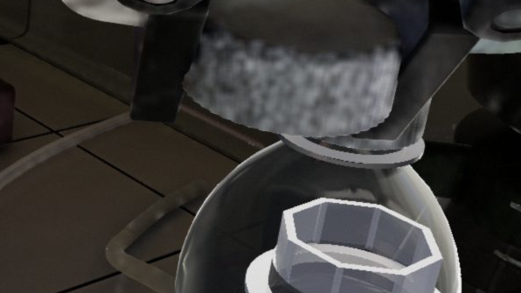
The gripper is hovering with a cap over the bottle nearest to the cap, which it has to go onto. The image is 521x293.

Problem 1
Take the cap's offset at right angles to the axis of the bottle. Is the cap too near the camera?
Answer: Yes
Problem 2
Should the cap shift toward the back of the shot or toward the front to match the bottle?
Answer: Toward the back
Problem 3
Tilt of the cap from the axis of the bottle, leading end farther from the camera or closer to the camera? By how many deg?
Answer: 3.3° farther
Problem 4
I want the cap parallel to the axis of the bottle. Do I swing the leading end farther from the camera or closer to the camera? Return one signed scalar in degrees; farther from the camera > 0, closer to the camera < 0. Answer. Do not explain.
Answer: -3.3
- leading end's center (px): (284, 90)
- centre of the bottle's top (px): (360, 233)
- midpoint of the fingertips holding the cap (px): (263, 73)
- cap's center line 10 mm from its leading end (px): (296, 24)
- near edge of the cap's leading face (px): (269, 133)
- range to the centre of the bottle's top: 16.7 cm
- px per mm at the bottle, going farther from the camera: 2.9
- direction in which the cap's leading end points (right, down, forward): [-0.08, 0.87, 0.49]
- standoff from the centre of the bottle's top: 22.1 mm
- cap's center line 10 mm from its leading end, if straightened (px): (296, 22)
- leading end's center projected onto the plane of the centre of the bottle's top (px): (259, 227)
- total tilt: 3.4°
